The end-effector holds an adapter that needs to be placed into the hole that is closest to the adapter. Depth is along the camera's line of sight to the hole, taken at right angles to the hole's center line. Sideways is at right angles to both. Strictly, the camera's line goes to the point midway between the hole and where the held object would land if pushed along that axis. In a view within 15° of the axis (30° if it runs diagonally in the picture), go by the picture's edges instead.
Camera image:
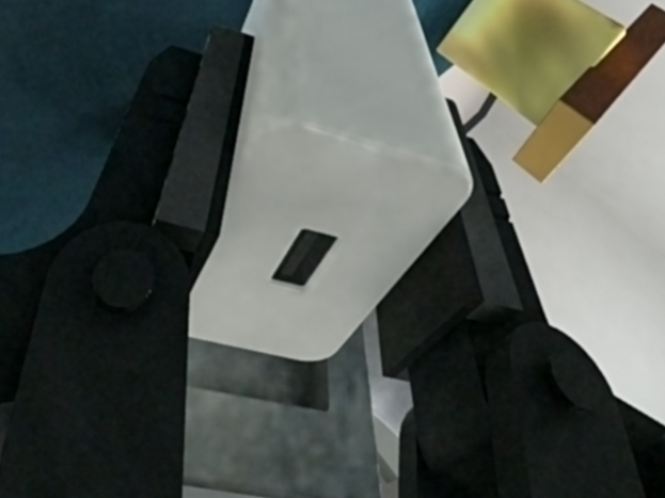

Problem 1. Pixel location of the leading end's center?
[256, 219]
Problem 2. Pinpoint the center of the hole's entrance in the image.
[258, 265]
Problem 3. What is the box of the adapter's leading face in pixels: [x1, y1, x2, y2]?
[168, 117, 316, 365]
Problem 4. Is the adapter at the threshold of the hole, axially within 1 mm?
no
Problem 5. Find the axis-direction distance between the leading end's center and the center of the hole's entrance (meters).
0.0192
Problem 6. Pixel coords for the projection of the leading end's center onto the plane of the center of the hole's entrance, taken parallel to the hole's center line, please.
[229, 273]
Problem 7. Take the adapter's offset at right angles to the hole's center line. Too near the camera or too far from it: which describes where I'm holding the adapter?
Too near the camera.
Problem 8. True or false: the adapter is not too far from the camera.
True
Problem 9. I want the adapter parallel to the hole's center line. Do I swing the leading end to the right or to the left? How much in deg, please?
1° right
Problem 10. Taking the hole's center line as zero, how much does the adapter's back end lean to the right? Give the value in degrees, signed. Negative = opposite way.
1
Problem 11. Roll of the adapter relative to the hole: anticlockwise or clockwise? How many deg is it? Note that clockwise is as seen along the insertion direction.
0°
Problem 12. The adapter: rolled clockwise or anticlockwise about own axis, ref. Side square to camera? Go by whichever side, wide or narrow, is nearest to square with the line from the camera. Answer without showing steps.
anticlockwise
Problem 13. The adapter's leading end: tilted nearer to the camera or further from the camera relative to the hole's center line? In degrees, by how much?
1° further
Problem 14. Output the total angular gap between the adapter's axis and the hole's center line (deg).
2
